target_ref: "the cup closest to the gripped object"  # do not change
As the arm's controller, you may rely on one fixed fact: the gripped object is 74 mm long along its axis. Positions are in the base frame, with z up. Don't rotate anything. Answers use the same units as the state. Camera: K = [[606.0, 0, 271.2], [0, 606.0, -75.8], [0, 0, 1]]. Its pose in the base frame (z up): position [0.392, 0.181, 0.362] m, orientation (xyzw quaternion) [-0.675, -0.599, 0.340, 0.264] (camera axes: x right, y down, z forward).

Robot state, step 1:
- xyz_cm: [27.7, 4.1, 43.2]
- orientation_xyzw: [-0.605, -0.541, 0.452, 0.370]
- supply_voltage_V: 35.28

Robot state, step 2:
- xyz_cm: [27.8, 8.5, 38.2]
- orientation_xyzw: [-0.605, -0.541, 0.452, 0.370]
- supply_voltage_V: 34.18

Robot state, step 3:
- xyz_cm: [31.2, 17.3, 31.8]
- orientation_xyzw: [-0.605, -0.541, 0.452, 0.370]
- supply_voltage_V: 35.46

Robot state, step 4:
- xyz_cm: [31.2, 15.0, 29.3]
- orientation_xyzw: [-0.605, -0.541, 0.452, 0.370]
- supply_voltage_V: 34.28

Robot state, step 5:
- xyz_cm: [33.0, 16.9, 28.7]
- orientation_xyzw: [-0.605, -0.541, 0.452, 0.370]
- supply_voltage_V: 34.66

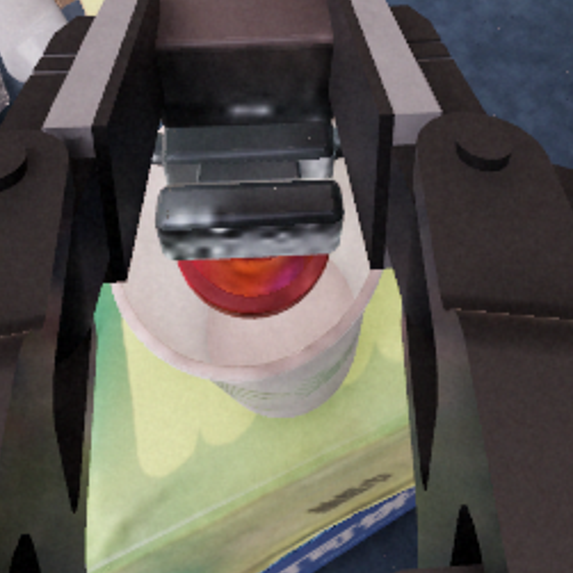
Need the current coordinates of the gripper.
[33.0, 16.9, 28.7]

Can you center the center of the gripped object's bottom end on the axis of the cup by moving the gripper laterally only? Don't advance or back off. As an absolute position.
[31.9, 16.6, 28.7]

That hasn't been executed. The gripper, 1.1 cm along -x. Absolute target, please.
[31.9, 16.9, 28.7]

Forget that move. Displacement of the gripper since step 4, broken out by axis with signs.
[1.8, 1.9, -0.6]

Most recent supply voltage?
34.66 V
